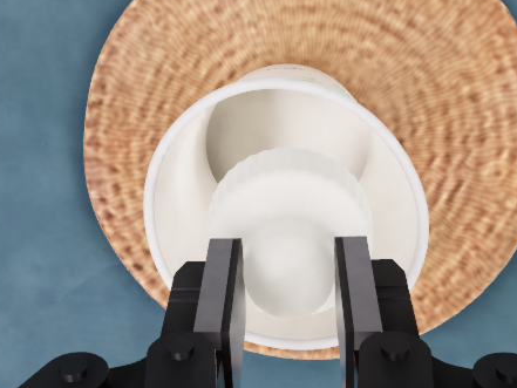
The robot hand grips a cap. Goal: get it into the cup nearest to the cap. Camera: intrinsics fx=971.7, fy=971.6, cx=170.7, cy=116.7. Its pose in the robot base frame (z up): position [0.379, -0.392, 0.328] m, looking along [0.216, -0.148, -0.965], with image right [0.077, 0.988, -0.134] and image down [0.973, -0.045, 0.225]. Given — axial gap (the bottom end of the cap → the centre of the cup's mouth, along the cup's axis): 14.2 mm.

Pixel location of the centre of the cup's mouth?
(285, 219)

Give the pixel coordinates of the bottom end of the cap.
(289, 221)

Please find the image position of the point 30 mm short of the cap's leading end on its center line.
(288, 284)

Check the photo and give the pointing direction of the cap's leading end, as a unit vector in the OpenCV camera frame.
[0.12, -0.34, 0.93]

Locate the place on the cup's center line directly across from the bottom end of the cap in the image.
(284, 239)

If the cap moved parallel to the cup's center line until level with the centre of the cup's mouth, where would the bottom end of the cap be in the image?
(290, 203)

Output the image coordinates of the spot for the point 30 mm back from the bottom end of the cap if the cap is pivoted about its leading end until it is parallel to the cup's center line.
(286, 268)

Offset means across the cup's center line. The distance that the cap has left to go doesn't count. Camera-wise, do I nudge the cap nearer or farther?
farther

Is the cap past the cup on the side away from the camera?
No

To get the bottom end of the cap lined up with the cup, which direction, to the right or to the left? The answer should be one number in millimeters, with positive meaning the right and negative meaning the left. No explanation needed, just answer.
-1.0

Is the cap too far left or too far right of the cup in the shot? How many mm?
Right, 1.0 mm

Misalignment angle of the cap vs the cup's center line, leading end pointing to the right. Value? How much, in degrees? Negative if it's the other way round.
-1

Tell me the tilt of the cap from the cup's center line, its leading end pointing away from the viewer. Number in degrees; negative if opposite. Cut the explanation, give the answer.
-7

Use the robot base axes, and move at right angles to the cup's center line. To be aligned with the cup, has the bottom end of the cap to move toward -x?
no

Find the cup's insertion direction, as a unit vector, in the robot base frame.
[0.00, 0.00, -1.00]

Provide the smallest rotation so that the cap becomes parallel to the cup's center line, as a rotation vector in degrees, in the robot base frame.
[0, -7, 0]

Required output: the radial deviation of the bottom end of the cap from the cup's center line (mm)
4.7 mm
